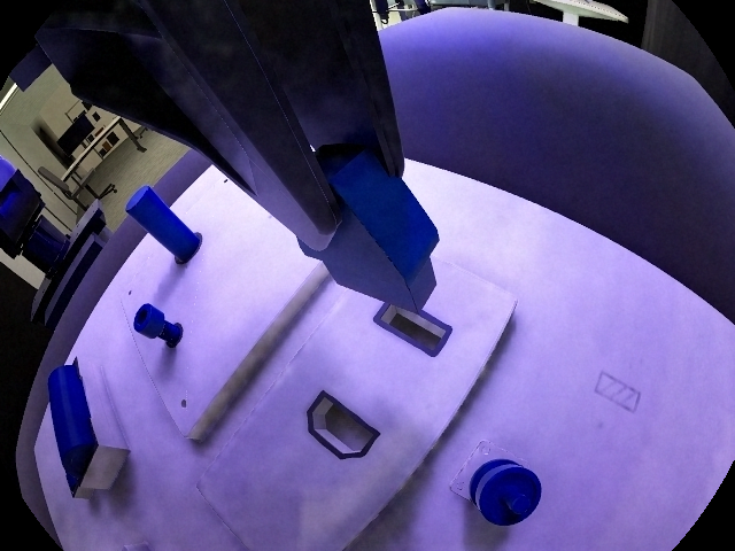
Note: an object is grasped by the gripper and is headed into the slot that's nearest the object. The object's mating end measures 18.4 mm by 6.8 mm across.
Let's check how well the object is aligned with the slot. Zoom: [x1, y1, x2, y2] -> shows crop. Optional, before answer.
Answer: [160, 40, 560, 440]
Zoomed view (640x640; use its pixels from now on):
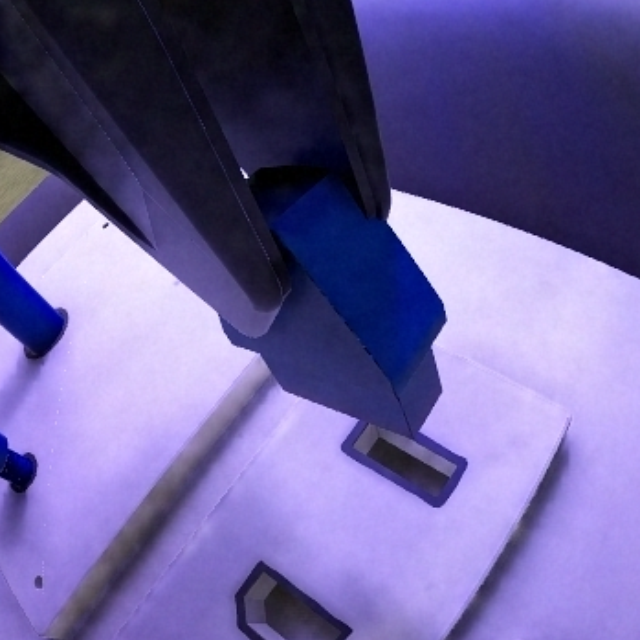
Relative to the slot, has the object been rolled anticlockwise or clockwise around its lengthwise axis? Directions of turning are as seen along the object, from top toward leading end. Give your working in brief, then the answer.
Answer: Across its leading end, its midline runs from (341, 413) to (372, 369)
Matched to the slot, that would run from (340, 412) to (374, 370)
So it's rolled about 5° anticlockwise
Final answer: anticlockwise
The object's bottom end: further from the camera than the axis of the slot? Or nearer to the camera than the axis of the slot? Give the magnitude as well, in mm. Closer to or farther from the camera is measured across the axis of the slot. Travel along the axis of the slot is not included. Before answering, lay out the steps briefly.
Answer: Leading end at (357, 390), slot at (403, 455)
Gap along the axis ≈ 34.8 mm
Pushed straight in, it lands at (390, 481)
Its miss has a component of 21.1 px nearer to the camera
Scale that way ≈ 5.1 px/mm
Offset = 21.1 / 5.1 = 4.1 mm
Final answer: nearer, 4.1 mm
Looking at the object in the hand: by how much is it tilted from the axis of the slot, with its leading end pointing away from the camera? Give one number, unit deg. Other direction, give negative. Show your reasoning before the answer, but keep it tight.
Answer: If it were straight, the object would be seen about 30° from end-on
It's seen about 43° from end-on
Its top leans 43 - 30 = 13° further from the camera, so its leading end points nearer to the camera
Final answer: -13
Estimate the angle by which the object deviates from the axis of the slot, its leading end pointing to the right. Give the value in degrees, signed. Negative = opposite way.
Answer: 4
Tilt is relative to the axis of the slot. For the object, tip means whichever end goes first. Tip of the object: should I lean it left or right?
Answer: Left.
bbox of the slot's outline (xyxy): [350, 415, 458, 498]
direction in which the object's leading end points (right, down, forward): [0.32, 0.64, 0.70]
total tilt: 13°
